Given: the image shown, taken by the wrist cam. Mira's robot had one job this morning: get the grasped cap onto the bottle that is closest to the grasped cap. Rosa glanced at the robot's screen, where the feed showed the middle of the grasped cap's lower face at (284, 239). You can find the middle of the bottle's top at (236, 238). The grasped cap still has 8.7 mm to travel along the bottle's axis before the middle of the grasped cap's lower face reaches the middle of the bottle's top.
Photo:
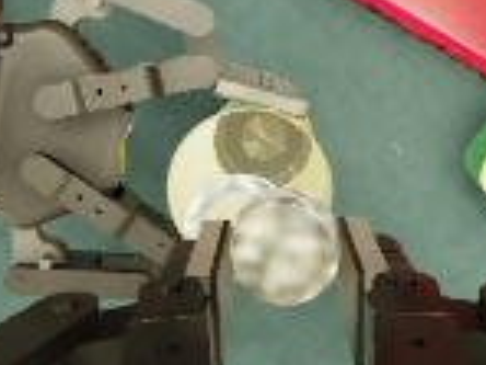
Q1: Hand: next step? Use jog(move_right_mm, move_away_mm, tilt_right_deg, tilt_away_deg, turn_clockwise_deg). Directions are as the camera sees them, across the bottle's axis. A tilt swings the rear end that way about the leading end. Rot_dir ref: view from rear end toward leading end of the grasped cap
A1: jog(-12.8, 3.8, 0, 2, 0)

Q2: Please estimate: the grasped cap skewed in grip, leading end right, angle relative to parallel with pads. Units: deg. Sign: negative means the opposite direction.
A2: 0
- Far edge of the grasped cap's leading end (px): (278, 290)
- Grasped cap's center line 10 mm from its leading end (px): (284, 250)
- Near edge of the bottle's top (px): (241, 194)
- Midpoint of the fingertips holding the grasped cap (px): (285, 264)
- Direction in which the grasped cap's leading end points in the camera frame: [0.02, -0.19, 0.98]
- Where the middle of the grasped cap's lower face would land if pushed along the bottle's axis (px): (284, 230)
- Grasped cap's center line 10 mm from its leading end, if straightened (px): (284, 251)
